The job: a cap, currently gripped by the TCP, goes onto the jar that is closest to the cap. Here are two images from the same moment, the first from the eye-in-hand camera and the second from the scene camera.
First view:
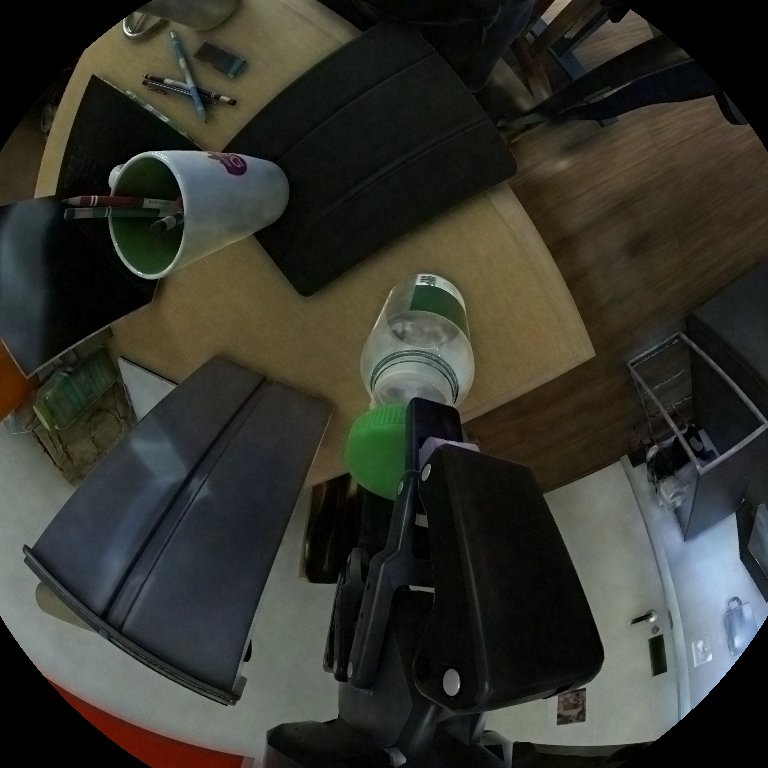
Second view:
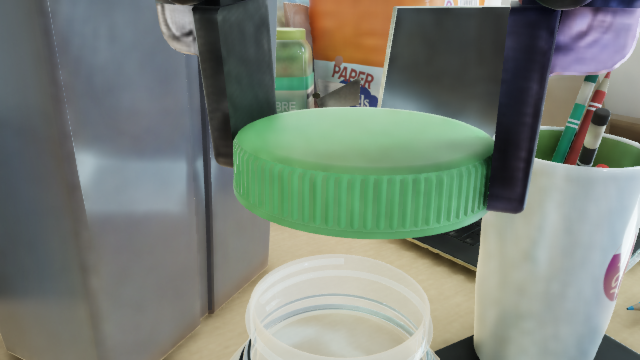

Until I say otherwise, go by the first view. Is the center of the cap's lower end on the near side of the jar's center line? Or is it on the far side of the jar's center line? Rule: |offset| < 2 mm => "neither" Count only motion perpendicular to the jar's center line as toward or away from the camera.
near side

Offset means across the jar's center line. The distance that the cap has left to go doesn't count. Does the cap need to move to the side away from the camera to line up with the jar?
Yes

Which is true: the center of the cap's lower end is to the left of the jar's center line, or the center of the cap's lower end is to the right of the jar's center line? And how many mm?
2 mm right
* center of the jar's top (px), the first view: (410, 411)
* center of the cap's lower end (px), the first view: (408, 451)
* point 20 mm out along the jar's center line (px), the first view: (406, 436)
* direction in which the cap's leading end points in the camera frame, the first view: [0.18, -0.58, 0.80]
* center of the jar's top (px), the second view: (339, 297)
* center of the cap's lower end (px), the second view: (361, 181)
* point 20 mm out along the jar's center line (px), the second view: (341, 230)
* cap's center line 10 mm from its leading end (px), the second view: (363, 140)
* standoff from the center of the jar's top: 34 mm
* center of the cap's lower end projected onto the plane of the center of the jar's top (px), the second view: (356, 304)
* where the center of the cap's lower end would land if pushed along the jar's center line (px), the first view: (415, 406)
